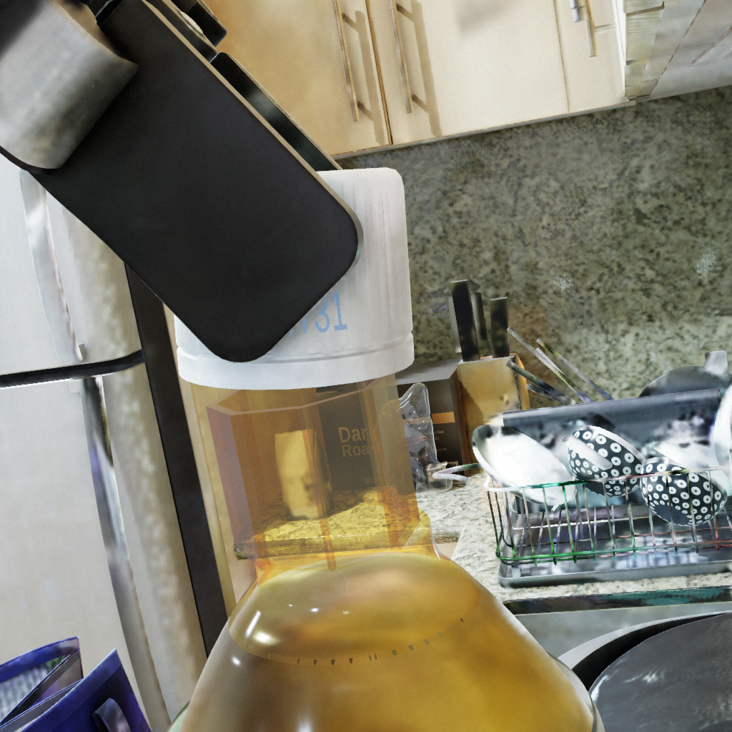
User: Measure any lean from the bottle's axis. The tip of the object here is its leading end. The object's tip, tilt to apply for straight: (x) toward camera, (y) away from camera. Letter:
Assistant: x
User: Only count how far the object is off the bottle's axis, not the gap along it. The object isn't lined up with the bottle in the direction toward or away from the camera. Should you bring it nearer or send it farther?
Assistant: Farther
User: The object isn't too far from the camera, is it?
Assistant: No, it isn't.
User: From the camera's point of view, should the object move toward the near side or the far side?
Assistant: Toward the far side.
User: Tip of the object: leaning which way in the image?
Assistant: Left
